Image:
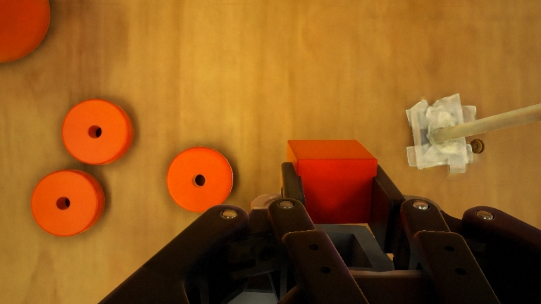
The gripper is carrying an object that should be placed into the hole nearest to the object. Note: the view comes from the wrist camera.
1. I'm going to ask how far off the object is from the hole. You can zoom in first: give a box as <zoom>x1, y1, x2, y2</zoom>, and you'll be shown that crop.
<zoom>240, 110, 420, 290</zoom>
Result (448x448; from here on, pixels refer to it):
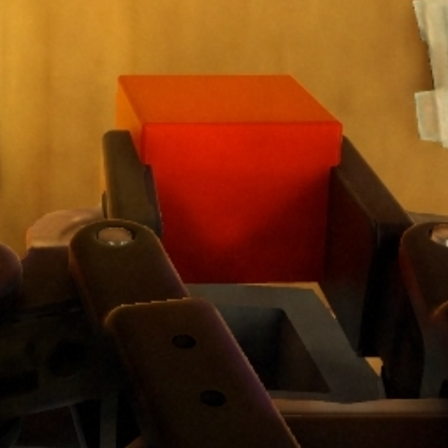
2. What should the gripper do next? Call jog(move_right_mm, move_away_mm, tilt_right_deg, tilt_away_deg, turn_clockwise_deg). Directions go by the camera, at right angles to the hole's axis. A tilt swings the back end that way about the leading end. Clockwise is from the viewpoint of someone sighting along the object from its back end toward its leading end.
jog(0.4, -7.5, 3, 6, 2)
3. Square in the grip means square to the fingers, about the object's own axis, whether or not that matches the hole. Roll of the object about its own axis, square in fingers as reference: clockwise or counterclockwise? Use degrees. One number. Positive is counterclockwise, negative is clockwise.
+2
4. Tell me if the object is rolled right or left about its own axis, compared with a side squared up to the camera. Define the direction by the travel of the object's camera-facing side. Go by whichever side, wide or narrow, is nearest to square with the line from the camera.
Right
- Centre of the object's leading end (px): (214, 244)
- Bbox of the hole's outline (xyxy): [99, 297, 336, 393]
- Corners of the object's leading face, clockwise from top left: (113, 211), (281, 209), (334, 284), (133, 287)
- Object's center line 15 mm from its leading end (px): (218, 167)
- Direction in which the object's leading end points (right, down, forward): [-0.01, 0.96, 0.27]
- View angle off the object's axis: 66 degrees
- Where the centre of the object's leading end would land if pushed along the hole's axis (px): (205, 324)
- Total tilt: 7 degrees
